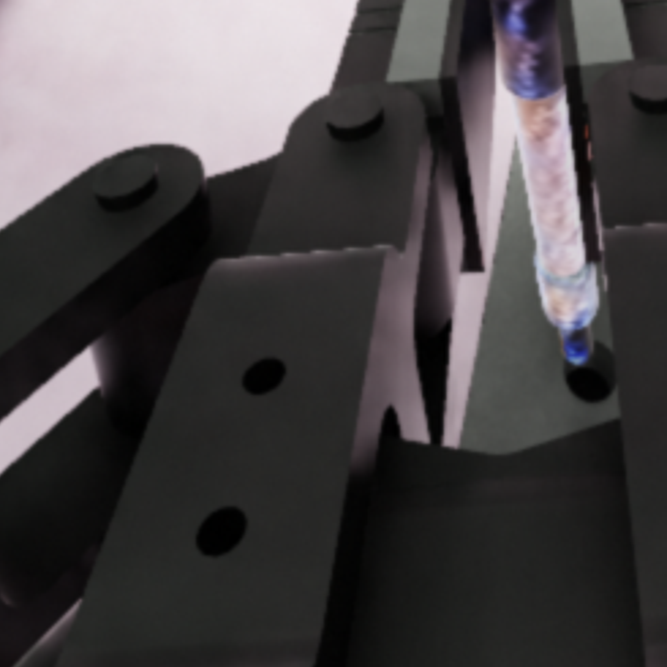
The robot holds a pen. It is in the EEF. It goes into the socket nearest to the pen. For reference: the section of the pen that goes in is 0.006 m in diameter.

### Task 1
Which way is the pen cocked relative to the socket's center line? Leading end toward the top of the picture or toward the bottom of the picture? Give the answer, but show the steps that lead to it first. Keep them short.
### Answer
Leading end at (577, 349)
50 mm back along its center line: (557, 215)
If it were straight, that would be at (595, 256)
The difference has a component of 42.7 px toward the top of the picture
At about 6.43 px/mm, that's 42.7 / 6.43 = 6.6 mm
Its top leans asin(6.6 / 50) = 8° that way, so its leading end points toward the bottom of the picture
So: down
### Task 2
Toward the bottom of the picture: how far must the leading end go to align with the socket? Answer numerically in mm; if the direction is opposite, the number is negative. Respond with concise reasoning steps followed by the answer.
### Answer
Leading end at (577, 349), socket at (591, 370)
Gap along the axis ≈ 7.3 mm
Pushed straight in, it lands at (575, 360)
Its miss has a component of 10.1 px toward the top of the picture
Scale that way ≈ 5.75 px/mm
Offset = 10.1 / 5.75 = 1.8 mm
So: 1.8
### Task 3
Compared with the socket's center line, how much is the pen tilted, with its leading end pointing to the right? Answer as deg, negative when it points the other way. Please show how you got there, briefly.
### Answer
Leading end at (577, 349)
50 mm back along its center line: (557, 215)
If it were straight, that would be at (595, 256)
The difference has a component of 35.5 px to the left
At about 6.12 px/mm, that's 35.5 / 6.12 = 5.8 mm
Its top leans asin(5.8 / 50) = 7° that way, so its leading end points to the right
So: 7
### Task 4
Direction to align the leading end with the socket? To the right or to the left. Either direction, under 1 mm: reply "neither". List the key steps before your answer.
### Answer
Leading end at (577, 349), socket at (591, 370)
Gap along the axis ≈ 7.3 mm
Pushed straight in, it lands at (575, 360)
Its miss has a component of 14.9 px to the left
Scale that way ≈ 5.05 px/mm
Offset = 14.9 / 5.05 = 3.0 mm
So: right
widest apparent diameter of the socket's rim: 63 px
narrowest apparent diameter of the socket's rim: 55 px
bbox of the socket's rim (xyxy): [563, 339, 618, 402]
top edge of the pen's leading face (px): (577, 333)
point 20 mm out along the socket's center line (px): (598, 339)
